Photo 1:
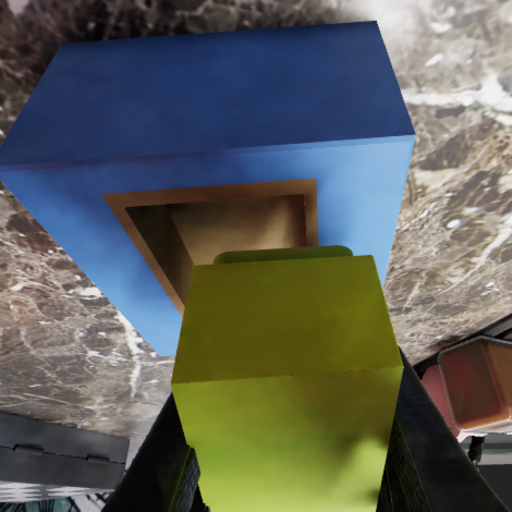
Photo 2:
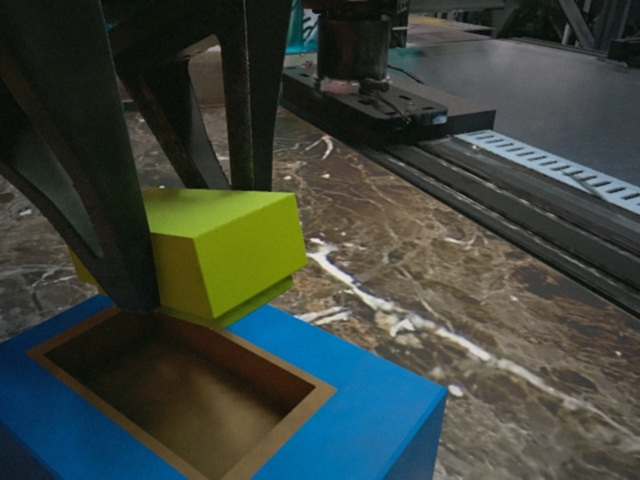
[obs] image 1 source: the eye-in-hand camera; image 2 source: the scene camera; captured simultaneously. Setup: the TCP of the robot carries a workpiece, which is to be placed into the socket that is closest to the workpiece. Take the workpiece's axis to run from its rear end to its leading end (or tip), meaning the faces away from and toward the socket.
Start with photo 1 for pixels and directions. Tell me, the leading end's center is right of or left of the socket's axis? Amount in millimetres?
right, 11.4 mm
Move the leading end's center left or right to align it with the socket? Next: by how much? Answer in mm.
left, 11.4 mm
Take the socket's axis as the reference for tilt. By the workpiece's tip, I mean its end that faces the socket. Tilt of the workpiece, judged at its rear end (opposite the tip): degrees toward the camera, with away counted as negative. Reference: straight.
15°
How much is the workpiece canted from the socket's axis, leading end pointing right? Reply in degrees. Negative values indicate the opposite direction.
0
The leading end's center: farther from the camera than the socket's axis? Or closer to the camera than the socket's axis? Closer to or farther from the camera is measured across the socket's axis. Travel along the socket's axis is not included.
closer
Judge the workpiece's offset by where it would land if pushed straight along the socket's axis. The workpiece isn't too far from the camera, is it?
No, it isn't.
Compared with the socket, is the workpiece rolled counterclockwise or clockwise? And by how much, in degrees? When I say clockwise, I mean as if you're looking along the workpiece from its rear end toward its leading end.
clockwise, 3 degrees
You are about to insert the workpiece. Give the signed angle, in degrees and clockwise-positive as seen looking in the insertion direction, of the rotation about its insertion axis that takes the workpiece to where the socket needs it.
-3°
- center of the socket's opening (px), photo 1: [238, 274]
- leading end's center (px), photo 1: [286, 341]
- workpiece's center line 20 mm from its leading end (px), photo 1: [291, 453]
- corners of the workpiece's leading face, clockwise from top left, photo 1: [211, 250], [354, 242], [341, 406], [236, 414]
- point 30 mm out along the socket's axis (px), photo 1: [231, 419]
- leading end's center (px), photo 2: [190, 289]
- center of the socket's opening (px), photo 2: [175, 370]
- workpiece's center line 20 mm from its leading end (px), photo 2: [171, 220]
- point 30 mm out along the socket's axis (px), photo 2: [161, 276]
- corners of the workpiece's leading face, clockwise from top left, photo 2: [95, 293], [169, 259], [299, 284], [220, 332]
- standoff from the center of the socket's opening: 17.8 mm
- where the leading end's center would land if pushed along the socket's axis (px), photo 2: [196, 340]
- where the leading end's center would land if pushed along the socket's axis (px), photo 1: [284, 261]
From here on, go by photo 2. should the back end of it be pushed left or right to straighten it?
right
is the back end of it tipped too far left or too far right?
left
